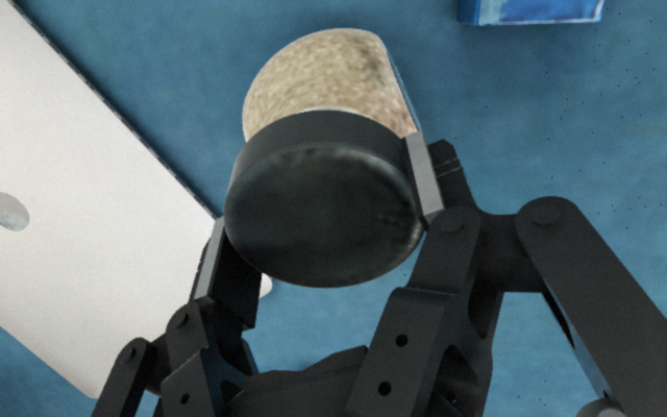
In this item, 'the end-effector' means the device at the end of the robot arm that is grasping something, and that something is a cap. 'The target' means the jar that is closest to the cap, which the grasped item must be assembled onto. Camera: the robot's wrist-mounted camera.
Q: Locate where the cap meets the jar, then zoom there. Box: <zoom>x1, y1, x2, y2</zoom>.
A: <zoom>180, 80, 490, 390</zoom>
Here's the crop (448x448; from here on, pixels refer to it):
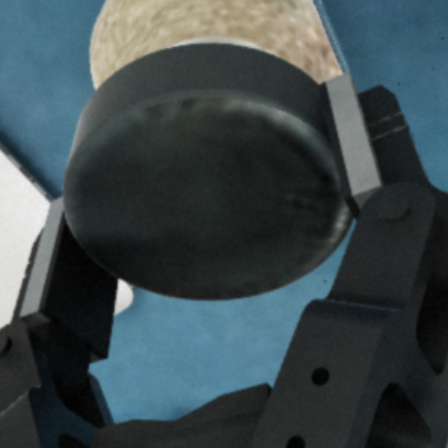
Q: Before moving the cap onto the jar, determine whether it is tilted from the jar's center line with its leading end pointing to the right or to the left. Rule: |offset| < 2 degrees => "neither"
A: Left
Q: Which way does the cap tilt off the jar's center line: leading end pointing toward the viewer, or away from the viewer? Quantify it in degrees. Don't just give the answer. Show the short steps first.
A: Leading end at (210, 160)
10 mm back along its center line: (210, 188)
If it were straight, that would be at (204, 177)
The difference has a component of 9.9 px away from the viewer
At about 3.86 px/mm, that's 9.9 / 3.86 = 2.6 mm
Its tail end leans asin(2.6 / 10) = 15° that way, so its leading end points toward the viewer
Answer: Toward, 15 degrees
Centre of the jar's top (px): (218, 139)
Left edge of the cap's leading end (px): (75, 134)
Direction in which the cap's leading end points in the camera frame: [-0.01, -0.69, 0.72]
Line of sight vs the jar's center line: 22 degrees
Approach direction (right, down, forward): [0.12, -0.43, 0.90]
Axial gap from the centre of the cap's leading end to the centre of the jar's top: 13.5 mm
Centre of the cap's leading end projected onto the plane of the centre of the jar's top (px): (217, 140)
